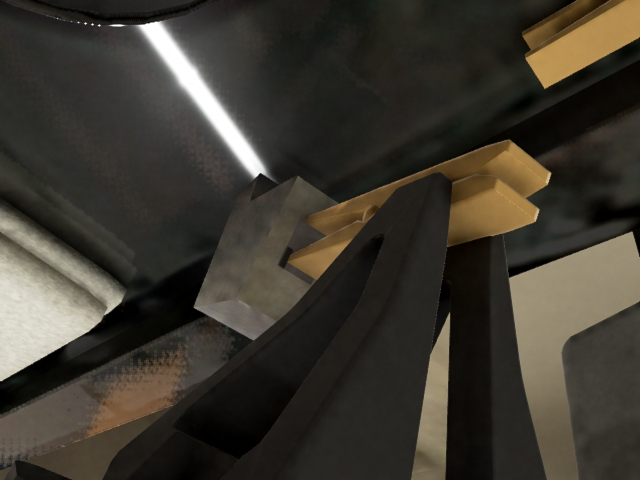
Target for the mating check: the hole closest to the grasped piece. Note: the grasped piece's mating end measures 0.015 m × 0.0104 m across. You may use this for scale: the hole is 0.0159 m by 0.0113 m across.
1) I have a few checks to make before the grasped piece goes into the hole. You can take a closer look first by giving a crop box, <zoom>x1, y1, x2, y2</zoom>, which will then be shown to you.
<zoom>210, 190, 350, 330</zoom>
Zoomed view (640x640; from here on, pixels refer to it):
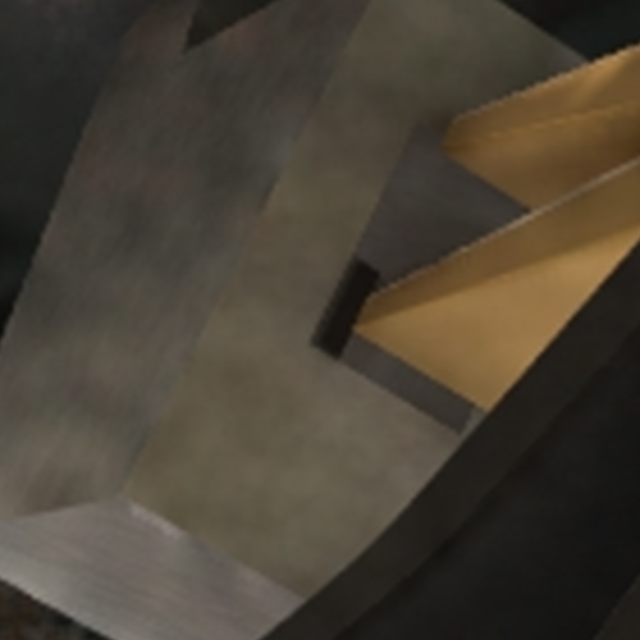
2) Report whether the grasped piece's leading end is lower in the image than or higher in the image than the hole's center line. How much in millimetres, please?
0.0 mm
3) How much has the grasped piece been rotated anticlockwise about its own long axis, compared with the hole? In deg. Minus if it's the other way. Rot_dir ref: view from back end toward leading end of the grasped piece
0
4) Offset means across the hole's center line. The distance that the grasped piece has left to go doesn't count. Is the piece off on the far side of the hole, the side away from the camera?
Yes
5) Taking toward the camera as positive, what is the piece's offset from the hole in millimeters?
-2.2 mm
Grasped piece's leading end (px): [472, 265]
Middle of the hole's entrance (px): [439, 276]
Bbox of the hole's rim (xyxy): [308, 119, 563, 435]
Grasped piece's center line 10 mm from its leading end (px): [549, 241]
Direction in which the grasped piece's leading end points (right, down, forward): [-0.45, 0.15, 0.88]
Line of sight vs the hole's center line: 27°
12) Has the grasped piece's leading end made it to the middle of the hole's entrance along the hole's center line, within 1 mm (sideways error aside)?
Yes
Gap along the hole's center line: 0.5 mm
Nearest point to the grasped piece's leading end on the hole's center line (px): [442, 275]
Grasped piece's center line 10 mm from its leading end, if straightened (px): [550, 241]
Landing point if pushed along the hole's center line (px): [469, 266]
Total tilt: 0°
